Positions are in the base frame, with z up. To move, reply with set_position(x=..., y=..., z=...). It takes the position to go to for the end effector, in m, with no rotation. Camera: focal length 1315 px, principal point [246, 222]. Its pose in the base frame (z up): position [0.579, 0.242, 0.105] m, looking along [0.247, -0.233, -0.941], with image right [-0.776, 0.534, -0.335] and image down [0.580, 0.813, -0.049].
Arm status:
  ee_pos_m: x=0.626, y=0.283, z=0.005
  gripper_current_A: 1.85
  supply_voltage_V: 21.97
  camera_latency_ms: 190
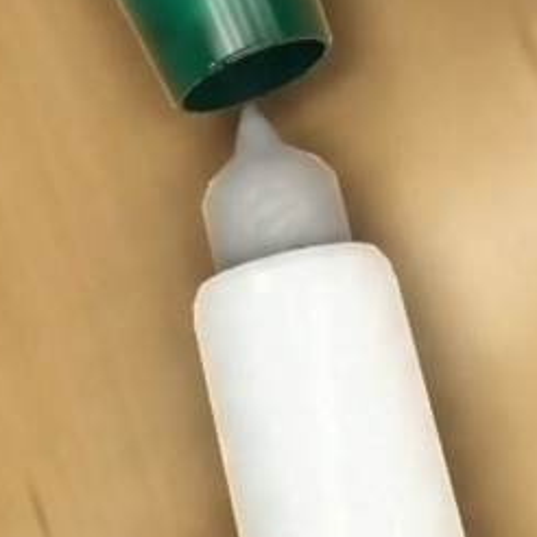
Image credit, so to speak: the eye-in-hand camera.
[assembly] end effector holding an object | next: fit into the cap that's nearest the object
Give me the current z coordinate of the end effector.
0.005
